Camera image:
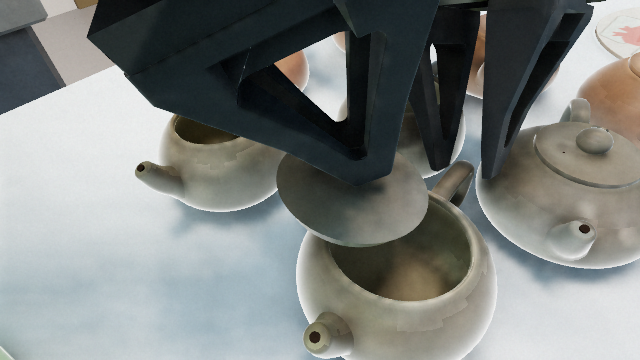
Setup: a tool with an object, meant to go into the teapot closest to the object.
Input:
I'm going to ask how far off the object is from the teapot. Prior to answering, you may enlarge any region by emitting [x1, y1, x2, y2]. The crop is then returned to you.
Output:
[210, 20, 550, 360]
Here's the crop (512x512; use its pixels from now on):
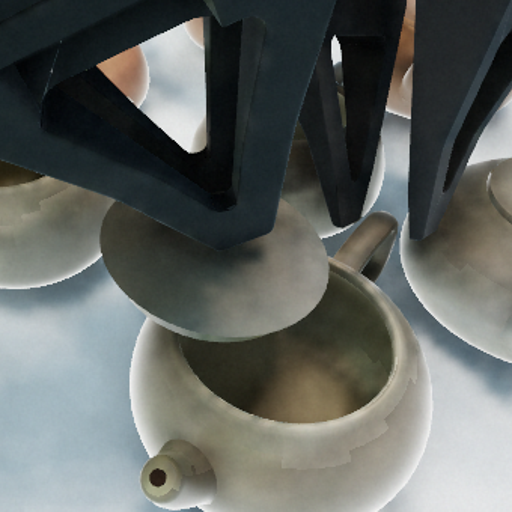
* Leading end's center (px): (209, 265)
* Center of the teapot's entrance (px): (283, 325)
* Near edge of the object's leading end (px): (198, 341)
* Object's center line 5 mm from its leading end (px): (212, 252)
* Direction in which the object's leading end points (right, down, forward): [-0.12, 0.72, 0.69]
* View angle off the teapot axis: 37 deg
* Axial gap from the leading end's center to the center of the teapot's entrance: 7 mm
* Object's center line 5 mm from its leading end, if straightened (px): (209, 252)
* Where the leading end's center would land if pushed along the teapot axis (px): (209, 282)

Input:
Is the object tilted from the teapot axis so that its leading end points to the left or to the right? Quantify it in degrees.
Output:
Left, 10 deg

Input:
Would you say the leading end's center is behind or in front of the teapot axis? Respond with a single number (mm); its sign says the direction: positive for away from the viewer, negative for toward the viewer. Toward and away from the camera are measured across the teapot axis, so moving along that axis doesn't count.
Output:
+12

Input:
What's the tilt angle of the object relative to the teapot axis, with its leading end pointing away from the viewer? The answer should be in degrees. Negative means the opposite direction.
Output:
-3

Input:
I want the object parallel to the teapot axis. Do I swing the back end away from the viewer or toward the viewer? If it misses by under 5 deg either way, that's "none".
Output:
none
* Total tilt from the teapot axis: 10 deg
